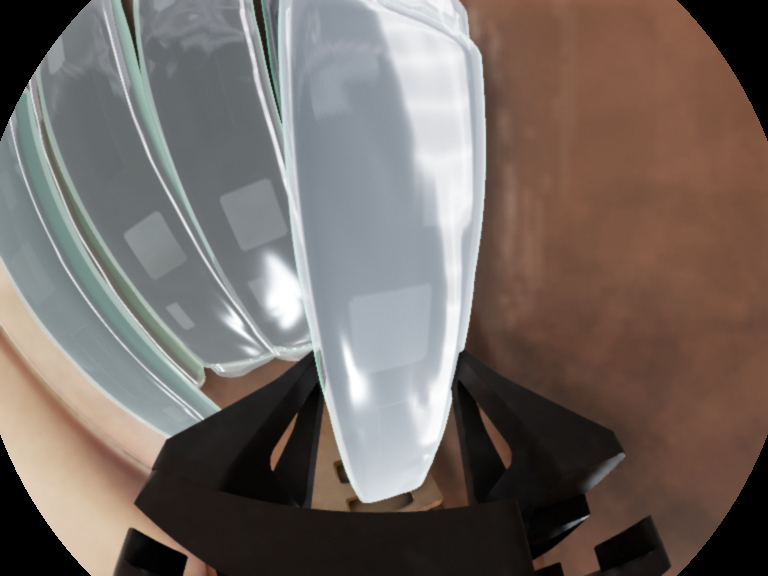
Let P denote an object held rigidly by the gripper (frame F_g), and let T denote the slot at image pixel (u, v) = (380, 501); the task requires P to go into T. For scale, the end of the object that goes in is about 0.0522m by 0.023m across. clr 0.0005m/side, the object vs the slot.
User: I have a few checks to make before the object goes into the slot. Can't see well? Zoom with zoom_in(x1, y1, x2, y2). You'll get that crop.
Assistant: zoom_in(240, 276, 540, 576)
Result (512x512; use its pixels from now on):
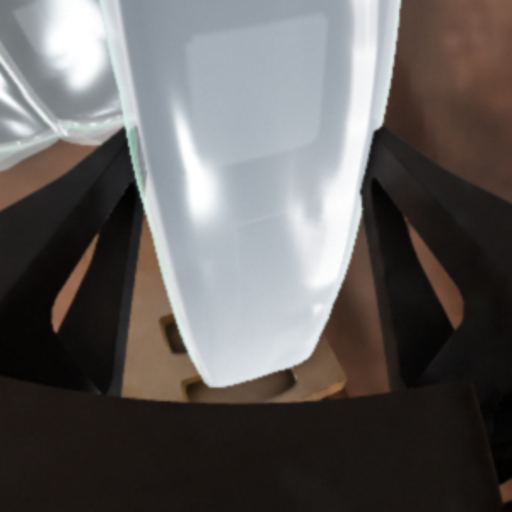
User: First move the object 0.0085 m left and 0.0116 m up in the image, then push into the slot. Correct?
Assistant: Not yet. That move goes the wrong way. Swing the object's rear end 4° left and 8° down in the image, pivoting on its leading end. Shift the object 0.0085 m left and 0.0116 m down in the image. Then slide it straight in.
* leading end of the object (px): (254, 356)
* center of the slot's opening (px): (238, 385)
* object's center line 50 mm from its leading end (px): (253, 311)
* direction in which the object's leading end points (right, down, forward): [0.02, 0.87, 0.49]
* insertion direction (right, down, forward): [0.09, 0.80, 0.60]
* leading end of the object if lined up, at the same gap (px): (235, 380)
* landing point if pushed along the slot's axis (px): (256, 363)
